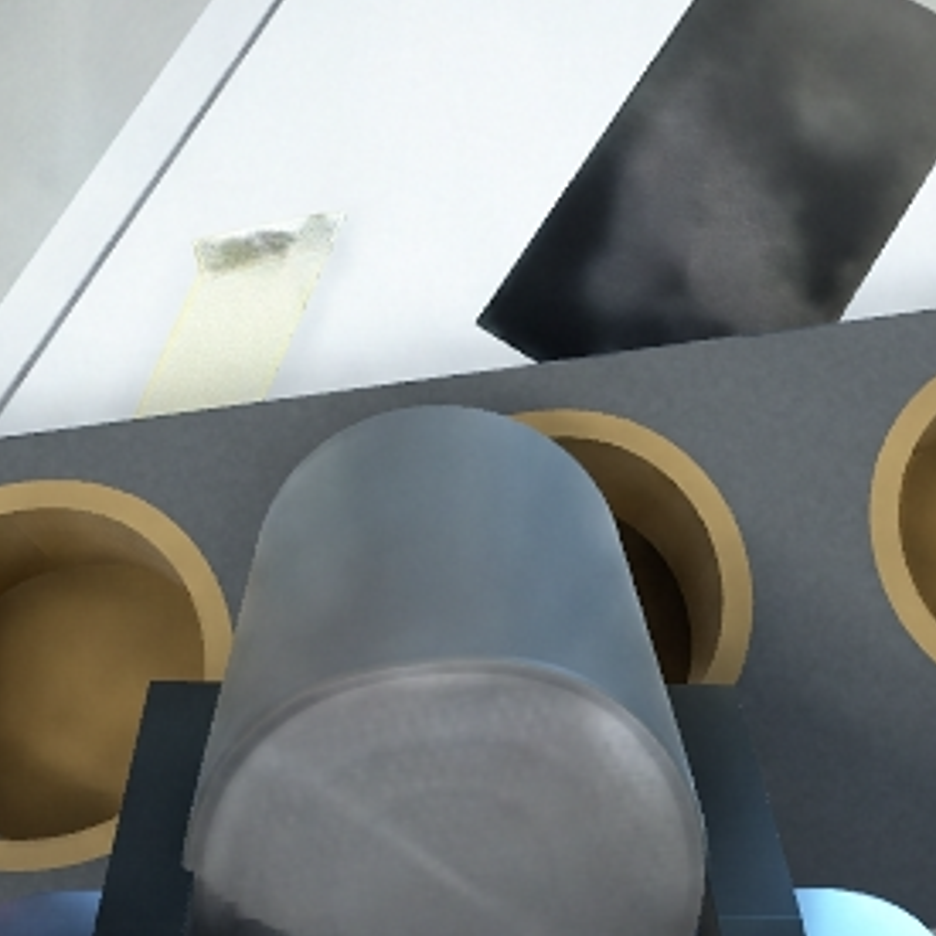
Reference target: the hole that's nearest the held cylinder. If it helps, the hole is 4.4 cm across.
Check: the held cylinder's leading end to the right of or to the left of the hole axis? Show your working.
Bottom at (439, 577), hole at (555, 595)
Gap along the axis ≈ 22.7 mm
Pushed straight in, it lands at (442, 619)
Its miss has a component of 113.5 px to the left
Scale that way ≈ 7.64 px/mm
Offset = 113.5 / 7.64 = 14.9 mm
Final answer: Left
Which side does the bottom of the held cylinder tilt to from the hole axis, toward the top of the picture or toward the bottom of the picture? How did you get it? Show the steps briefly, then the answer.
Bottom at (439, 577)
50 mm back along its center line: (445, 813)
If it were straight, that would be at (429, 437)
The difference has a component of 348.9 px toward the bottom of the picture
At about 11.15 px/mm, that's 348.9 / 11.15 = 31.3 mm
Its top leans asin(31.3 / 50) = 39° that way, so its bottom points toward the top of the picture
Final answer: Up
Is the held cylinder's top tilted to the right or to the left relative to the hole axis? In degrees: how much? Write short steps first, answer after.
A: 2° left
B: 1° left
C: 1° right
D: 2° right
Bottom at (439, 577)
50 mm back along its center line: (445, 813)
If it were straight, that would be at (429, 437)
The difference has a component of 15.4 px to the right
At about 11.41 px/mm, that's 15.4 / 11.41 = 1.3 mm
Its top leans asin(1.3 / 50) = 1° that way, so its bottom points to the left
Final answer: C
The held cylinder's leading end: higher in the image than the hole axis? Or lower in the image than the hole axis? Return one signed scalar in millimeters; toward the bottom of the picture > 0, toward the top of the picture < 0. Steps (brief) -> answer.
Bottom at (439, 577), hole at (555, 595)
Gap along the axis ≈ 22.7 mm
Pushed straight in, it lands at (442, 619)
Its miss has a component of 24.8 px toward the bottom of the picture
Scale that way ≈ 7.44 px/mm
Offset = 24.8 / 7.44 = 3.3 mm
Final answer: 3.3
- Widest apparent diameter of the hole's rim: 336 px
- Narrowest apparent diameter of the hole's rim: 323 px
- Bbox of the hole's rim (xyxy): [388, 437, 723, 761]
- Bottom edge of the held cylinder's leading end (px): (436, 735)
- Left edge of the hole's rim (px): (385, 594)
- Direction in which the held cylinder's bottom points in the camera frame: [-0.03, -0.45, 0.89]
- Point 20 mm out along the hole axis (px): (564, 556)
